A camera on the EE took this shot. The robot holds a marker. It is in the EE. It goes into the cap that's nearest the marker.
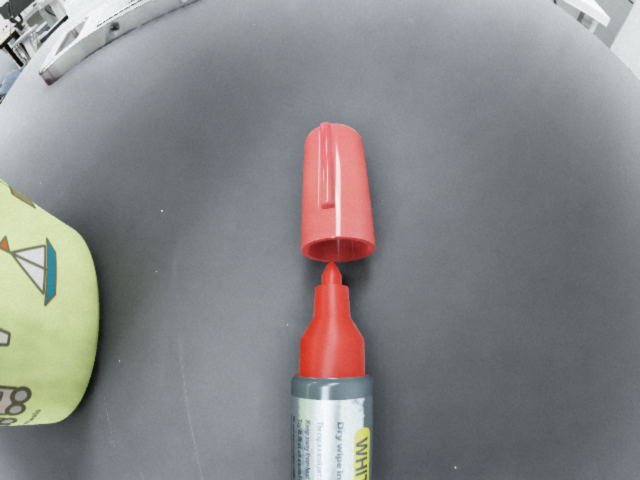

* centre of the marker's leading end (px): (331, 262)
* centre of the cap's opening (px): (338, 251)
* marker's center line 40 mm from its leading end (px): (332, 433)
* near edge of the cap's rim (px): (338, 239)
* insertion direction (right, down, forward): [-0.01, -0.93, 0.37]
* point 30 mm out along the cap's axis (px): (341, 379)
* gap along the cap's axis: 2.7 mm
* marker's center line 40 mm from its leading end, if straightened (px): (334, 433)
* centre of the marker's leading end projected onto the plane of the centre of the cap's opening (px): (331, 251)
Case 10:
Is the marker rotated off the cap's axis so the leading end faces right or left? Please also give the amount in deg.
right, 0.8°
